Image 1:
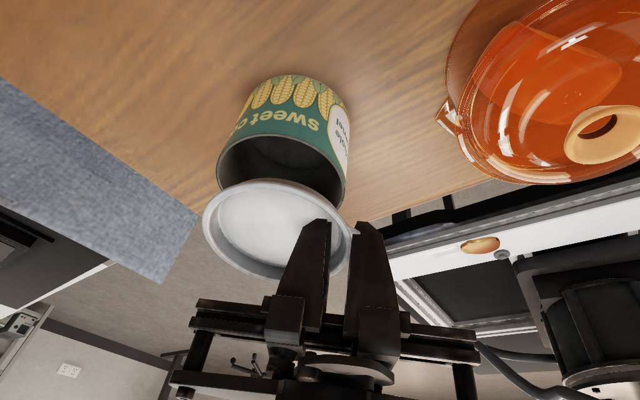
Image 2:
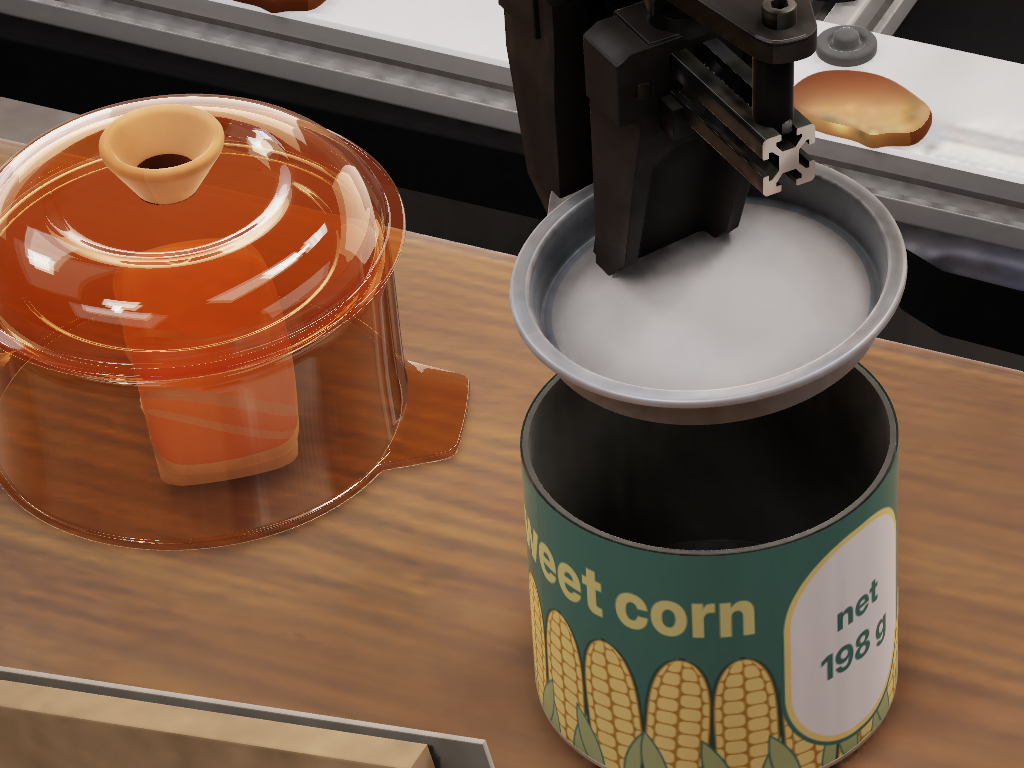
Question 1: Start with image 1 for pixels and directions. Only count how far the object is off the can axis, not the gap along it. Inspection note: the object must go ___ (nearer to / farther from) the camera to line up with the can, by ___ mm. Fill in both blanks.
Nearer to, 2.4 mm
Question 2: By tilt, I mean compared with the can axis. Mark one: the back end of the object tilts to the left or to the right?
left
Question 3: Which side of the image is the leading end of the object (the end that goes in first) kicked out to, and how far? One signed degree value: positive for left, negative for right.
-2°
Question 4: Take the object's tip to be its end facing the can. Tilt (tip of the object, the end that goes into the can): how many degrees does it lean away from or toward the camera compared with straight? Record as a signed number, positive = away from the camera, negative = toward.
5°
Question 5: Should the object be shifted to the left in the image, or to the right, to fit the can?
It should be shifted to the left.
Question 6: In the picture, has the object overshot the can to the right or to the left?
It has overshot to the right.
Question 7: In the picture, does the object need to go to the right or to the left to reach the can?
It needs to go to the left.
